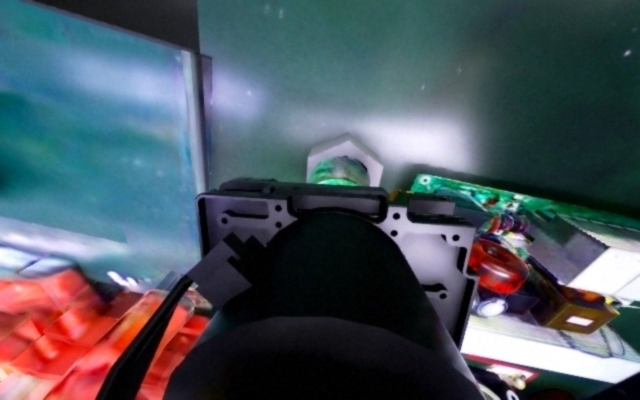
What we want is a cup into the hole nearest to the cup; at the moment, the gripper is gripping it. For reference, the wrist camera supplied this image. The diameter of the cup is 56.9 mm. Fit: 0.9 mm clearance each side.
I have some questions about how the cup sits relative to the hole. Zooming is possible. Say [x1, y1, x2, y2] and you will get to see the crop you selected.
[290, 120, 400, 230]
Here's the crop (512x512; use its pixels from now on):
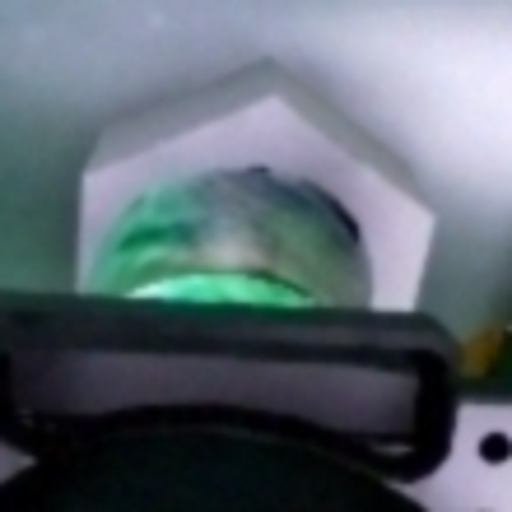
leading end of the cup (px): (225, 301)
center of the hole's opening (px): (244, 290)
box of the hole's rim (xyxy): [117, 165, 374, 401]
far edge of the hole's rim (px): (243, 401)
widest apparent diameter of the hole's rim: 257 px
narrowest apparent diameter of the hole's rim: 234 px
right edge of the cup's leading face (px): (368, 302)
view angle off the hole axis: 23.2°
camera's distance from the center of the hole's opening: 22.9 cm
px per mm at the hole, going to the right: 4.3
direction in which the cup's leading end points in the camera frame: [0.11, -0.48, 0.87]

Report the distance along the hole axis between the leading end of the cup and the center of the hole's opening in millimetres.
Hard to tell from this far: probably 8 to 32 mm. A closer look would help.
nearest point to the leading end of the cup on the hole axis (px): (244, 338)
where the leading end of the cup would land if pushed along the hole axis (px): (227, 256)

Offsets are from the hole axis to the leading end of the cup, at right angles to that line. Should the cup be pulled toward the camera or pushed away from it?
pushed
